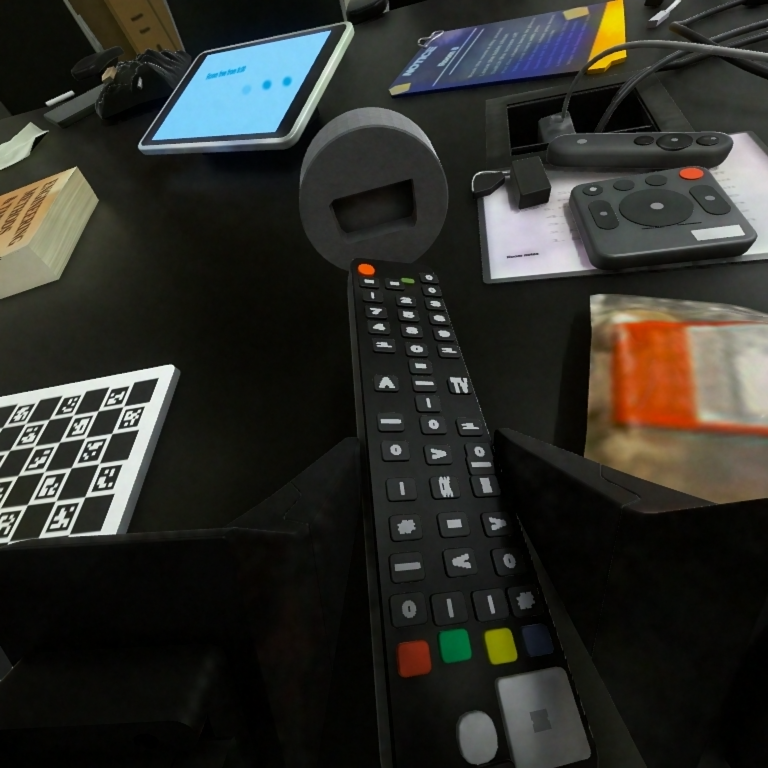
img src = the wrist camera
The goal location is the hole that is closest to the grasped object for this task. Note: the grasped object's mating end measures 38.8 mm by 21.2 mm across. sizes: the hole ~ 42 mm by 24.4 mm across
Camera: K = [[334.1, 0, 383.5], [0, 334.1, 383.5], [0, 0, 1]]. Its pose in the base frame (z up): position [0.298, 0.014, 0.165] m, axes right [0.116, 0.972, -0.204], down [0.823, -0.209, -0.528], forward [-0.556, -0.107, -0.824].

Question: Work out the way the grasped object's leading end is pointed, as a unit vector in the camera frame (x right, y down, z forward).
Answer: [-0.12, -0.82, 0.56]

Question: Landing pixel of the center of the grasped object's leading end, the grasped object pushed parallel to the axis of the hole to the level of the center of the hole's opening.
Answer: (380, 235)

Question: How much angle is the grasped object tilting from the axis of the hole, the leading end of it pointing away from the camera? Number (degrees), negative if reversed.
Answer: +0.2

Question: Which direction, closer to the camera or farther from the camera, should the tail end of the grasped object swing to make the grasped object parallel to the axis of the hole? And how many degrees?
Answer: Farther, 0.2 degrees

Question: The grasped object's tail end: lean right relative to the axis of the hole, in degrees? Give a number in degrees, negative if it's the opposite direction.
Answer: +0.1

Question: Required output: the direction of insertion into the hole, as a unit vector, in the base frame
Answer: [-1.00, 0.00, 0.00]

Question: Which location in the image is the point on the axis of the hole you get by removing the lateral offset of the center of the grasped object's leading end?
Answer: (383, 255)

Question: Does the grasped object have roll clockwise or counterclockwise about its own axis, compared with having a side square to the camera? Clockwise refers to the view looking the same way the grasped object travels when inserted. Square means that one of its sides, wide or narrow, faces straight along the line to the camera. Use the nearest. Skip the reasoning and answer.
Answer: Clockwise

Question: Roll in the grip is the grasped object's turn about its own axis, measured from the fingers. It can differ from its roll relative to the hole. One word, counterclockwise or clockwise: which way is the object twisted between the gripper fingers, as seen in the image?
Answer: clockwise

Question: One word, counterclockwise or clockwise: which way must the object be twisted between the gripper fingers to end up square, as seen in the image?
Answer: counterclockwise

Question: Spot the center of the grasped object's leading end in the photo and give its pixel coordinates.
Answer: (388, 276)

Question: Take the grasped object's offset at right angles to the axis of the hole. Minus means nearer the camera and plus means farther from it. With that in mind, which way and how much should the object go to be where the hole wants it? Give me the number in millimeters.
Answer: -12 mm

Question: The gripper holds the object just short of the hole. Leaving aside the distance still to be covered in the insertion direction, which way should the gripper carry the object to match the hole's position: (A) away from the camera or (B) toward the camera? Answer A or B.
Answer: B

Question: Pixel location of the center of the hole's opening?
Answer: (375, 213)

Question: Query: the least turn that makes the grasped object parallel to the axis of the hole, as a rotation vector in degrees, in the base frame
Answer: [0, 0, 0]

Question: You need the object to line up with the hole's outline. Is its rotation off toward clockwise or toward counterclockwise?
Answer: It's off toward clockwise.

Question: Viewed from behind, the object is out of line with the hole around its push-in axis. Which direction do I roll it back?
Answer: Counterclockwise

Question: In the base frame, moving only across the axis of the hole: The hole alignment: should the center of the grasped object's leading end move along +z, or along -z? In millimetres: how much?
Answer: +z, 12 mm
